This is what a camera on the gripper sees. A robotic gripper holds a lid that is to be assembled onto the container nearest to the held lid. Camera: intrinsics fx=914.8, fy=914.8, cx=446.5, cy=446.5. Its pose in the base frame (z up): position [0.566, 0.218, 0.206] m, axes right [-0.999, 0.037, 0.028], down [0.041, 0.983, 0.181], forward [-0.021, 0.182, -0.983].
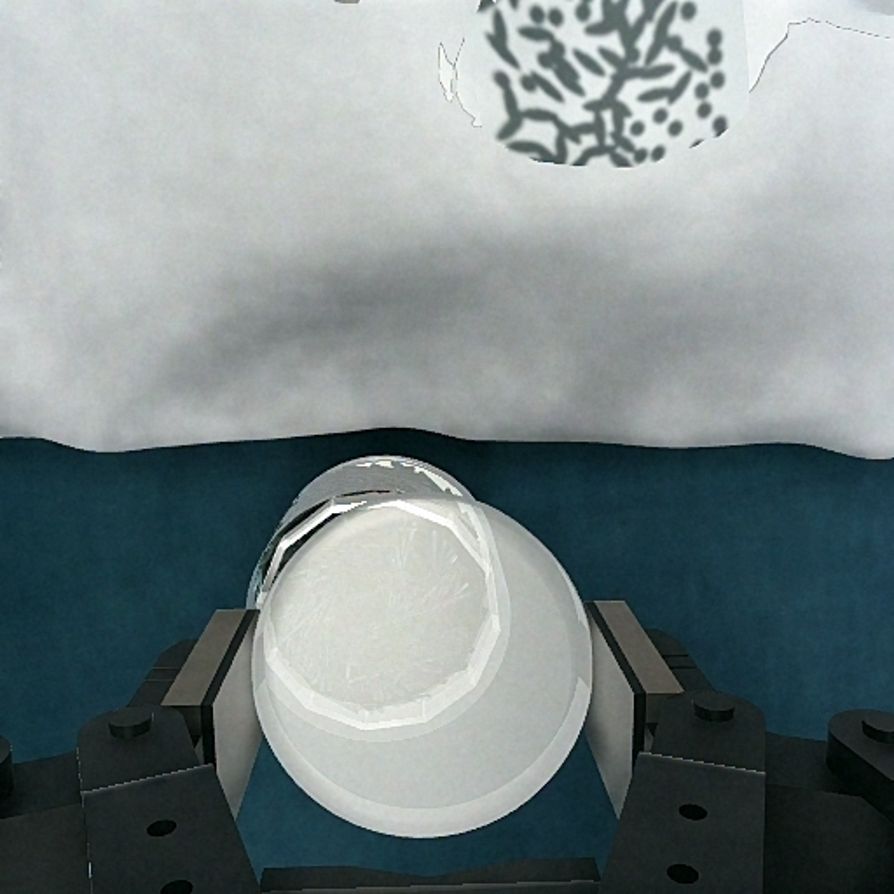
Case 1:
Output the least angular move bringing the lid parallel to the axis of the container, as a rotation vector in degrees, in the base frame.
[-10, 1, 0]
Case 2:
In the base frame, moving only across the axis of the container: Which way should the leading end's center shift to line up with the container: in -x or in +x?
+x
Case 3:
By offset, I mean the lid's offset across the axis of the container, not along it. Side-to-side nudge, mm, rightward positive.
-8.3 mm
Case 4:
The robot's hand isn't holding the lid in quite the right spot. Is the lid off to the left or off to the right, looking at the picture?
It's off to the right.
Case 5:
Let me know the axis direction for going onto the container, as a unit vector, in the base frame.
[0.00, 0.00, -1.00]
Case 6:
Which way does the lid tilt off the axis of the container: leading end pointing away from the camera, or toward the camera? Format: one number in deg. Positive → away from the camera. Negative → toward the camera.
10
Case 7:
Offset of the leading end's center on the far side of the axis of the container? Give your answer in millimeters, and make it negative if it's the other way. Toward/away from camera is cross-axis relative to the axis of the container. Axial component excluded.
-3.5
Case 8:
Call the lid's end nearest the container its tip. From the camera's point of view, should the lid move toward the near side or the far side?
Toward the far side.
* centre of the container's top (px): (379, 616)
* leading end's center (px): (422, 650)
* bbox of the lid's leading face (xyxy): [262, 491, 581, 808]
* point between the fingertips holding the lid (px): (422, 667)
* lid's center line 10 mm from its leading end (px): (423, 665)
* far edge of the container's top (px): (372, 729)
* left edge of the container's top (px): (256, 610)
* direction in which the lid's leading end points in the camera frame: [-0.03, -0.01, 1.00]
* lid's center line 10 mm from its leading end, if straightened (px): (423, 675)
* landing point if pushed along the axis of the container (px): (422, 602)
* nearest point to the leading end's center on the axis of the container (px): (372, 667)
